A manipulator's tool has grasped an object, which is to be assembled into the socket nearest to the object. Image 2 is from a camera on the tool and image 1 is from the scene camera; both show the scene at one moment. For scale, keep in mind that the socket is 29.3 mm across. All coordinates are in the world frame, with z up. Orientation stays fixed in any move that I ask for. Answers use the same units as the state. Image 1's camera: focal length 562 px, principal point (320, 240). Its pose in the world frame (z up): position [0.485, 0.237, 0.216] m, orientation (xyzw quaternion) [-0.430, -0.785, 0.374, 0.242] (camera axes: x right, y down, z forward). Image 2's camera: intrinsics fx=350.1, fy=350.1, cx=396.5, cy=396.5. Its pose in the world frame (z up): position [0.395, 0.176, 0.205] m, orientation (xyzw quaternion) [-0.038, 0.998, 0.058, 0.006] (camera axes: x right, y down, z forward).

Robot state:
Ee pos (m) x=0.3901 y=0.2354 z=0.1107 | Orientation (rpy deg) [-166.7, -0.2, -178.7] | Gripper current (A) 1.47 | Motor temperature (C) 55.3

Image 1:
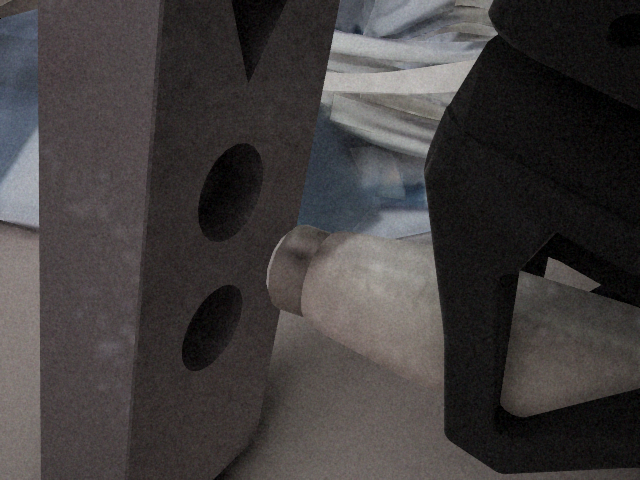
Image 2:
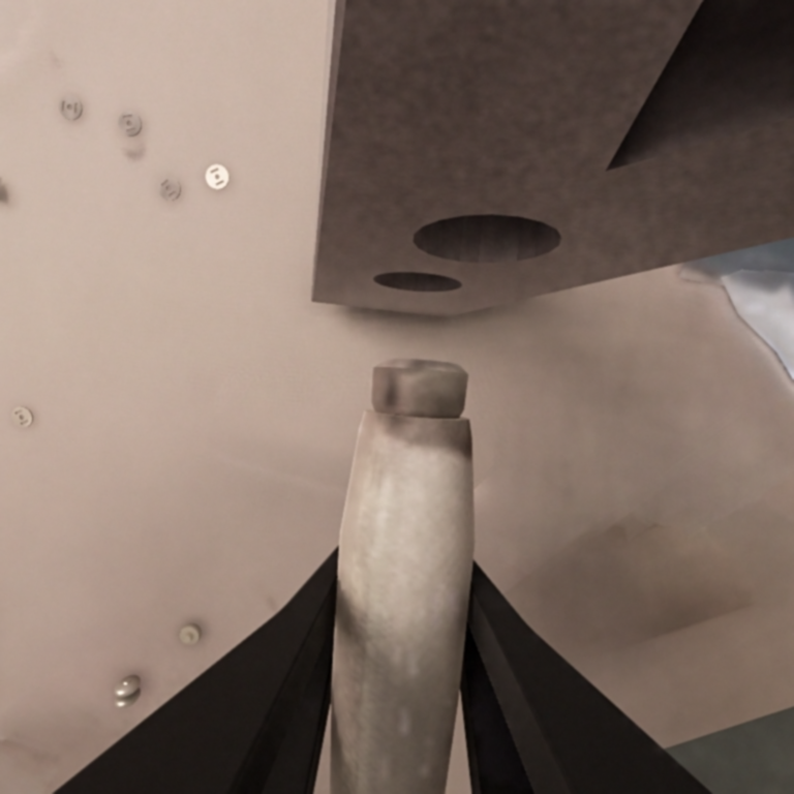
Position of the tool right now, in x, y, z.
x=0.3901 y=0.2354 z=0.1107
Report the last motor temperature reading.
55.3 C
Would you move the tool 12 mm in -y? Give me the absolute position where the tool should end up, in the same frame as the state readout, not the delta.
x=0.3901 y=0.2234 z=0.1107
